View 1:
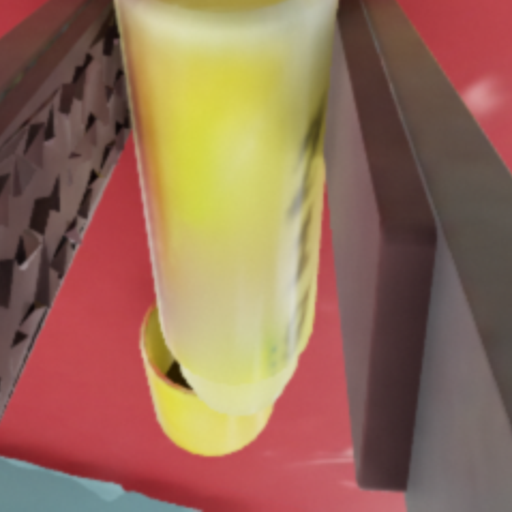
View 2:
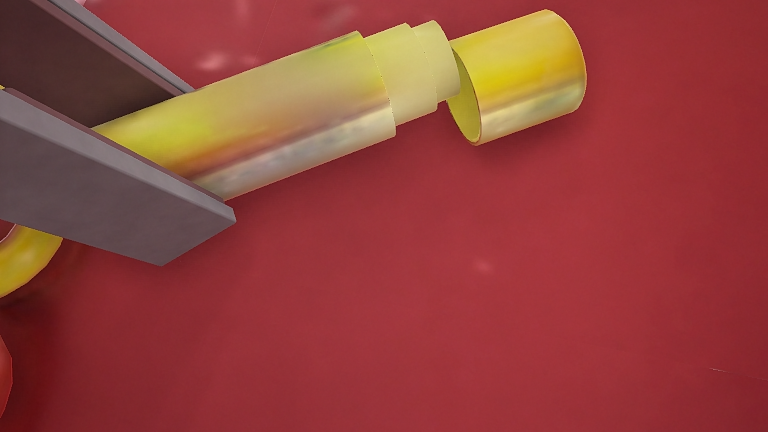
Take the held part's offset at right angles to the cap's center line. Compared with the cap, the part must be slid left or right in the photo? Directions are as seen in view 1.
Left
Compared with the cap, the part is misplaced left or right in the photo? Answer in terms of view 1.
Right
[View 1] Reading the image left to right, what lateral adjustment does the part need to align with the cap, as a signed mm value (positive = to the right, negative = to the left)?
-4.9 mm
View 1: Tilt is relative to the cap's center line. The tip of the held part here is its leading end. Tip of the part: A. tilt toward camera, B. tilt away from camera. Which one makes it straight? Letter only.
B
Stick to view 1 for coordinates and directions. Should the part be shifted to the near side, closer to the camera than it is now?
No
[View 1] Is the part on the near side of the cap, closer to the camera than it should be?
Yes
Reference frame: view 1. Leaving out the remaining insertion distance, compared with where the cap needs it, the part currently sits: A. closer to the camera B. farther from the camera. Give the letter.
A
